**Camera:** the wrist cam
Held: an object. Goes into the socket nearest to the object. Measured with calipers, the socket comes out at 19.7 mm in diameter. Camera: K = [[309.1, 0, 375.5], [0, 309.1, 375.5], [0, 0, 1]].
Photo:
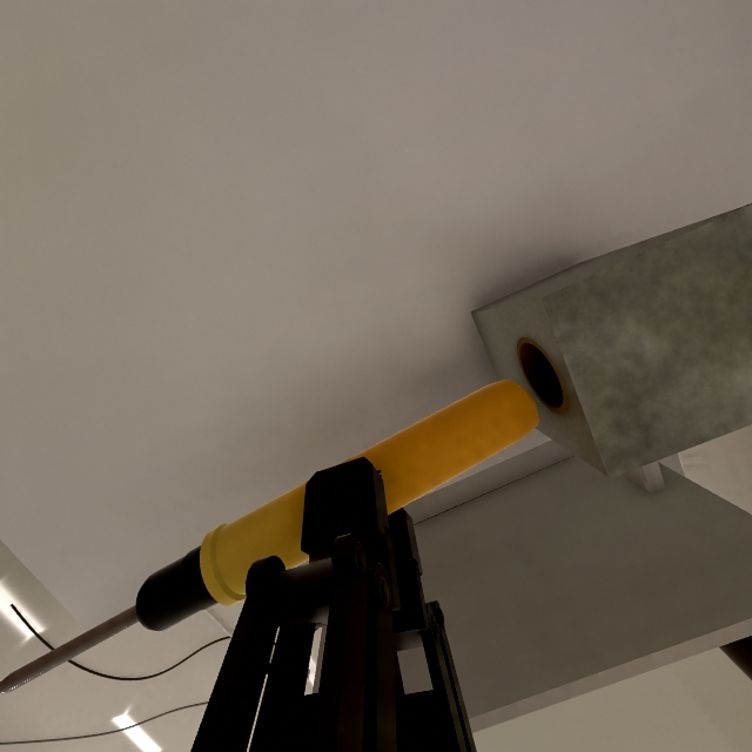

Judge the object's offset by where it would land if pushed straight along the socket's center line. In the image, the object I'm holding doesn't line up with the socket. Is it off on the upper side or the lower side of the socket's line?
lower

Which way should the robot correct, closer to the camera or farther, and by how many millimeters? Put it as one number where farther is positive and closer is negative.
-6.6 mm

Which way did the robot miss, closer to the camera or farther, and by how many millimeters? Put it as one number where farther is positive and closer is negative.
+6.6 mm

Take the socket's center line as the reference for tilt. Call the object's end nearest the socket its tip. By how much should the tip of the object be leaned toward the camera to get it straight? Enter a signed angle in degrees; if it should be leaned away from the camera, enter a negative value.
6.6°

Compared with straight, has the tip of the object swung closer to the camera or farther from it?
farther

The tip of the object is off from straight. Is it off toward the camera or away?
away

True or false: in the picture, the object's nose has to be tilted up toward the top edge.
False

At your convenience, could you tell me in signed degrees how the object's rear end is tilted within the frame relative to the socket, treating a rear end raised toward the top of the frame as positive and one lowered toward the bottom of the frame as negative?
-5.8°

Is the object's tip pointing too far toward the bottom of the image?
No
